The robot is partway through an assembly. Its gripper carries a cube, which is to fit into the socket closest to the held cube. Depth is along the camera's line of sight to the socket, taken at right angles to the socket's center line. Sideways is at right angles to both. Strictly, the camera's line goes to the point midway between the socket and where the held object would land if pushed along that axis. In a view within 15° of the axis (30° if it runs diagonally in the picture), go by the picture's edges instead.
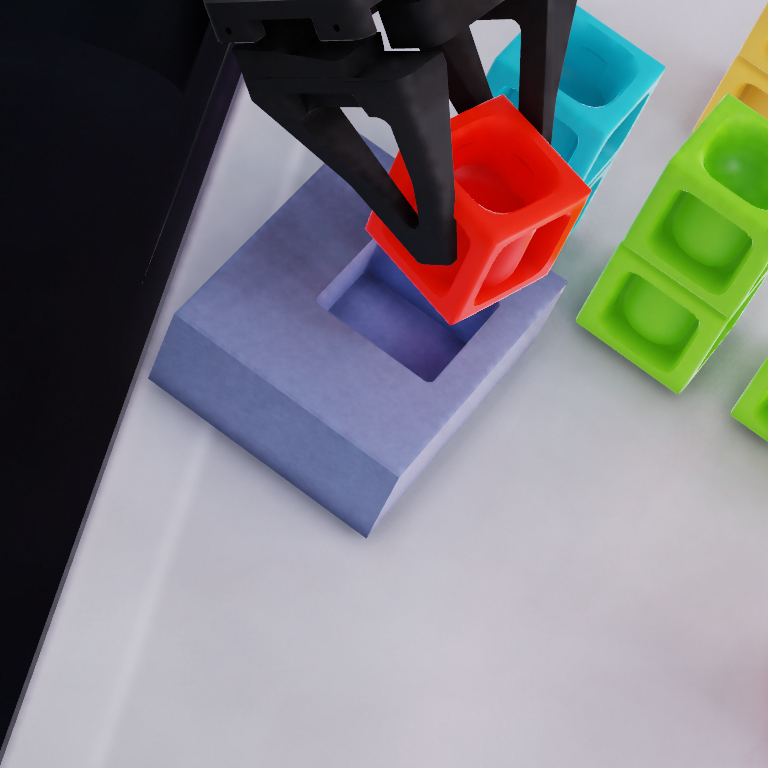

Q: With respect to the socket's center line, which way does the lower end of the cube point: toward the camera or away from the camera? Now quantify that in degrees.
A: 0°
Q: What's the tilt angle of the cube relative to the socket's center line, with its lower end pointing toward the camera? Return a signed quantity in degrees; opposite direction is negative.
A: 0
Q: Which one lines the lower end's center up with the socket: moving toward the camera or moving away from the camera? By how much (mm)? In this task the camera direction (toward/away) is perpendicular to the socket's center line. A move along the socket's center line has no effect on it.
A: toward, 6.0 mm
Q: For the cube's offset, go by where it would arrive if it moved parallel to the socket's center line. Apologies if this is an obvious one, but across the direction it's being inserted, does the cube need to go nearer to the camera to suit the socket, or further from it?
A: nearer
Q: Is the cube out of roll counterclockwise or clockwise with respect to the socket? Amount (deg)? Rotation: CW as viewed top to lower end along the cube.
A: clockwise, 17°
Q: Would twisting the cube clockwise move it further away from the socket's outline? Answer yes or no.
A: Yes
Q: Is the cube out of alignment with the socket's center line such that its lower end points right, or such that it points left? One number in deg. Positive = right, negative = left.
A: +1
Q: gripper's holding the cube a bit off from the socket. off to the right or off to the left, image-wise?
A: to the right
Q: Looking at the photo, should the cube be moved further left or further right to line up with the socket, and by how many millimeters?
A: Further left, 6.2 mm
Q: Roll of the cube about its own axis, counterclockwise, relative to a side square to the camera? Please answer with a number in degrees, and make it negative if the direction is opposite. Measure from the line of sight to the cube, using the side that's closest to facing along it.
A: -29
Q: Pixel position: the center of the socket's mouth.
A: (409, 301)
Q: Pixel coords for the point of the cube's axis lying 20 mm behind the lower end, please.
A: (474, 213)
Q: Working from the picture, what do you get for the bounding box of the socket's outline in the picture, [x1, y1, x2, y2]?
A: [313, 221, 502, 384]
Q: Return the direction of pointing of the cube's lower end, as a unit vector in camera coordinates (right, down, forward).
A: [-0.28, 0.57, 0.77]
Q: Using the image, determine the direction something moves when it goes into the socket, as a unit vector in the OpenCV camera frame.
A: [-0.29, 0.57, 0.77]
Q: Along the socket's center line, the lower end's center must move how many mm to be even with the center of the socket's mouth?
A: 24.2 mm
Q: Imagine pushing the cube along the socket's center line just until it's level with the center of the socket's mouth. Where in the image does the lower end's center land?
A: (432, 298)
